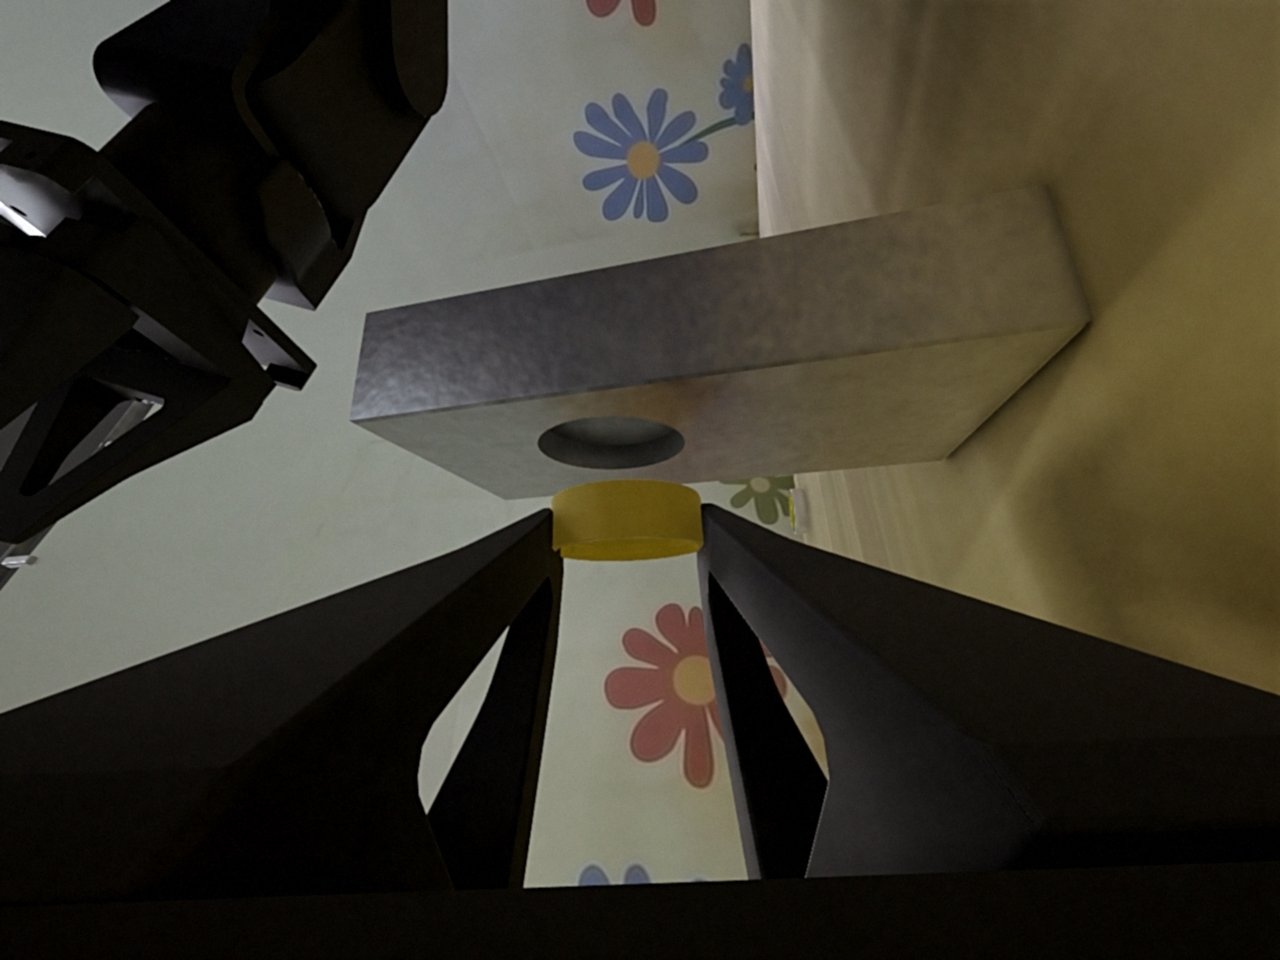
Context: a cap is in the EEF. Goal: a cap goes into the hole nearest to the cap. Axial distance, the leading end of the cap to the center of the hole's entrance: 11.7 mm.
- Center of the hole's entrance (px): (611, 446)
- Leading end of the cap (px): (625, 498)
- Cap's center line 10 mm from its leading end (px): (627, 549)
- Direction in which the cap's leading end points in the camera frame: [-0.04, -0.96, 0.29]
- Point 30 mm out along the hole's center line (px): (613, 595)
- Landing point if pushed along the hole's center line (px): (624, 443)
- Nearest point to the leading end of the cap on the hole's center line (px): (612, 501)
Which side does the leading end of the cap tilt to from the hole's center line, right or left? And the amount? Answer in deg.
Left, 1°
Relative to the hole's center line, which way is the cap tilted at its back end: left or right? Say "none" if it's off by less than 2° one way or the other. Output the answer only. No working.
none
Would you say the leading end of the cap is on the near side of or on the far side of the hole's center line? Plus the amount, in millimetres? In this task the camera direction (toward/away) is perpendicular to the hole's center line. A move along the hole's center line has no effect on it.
Near side, 1.9 mm
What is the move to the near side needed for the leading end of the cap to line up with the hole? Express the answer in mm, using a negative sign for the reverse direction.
-1.9
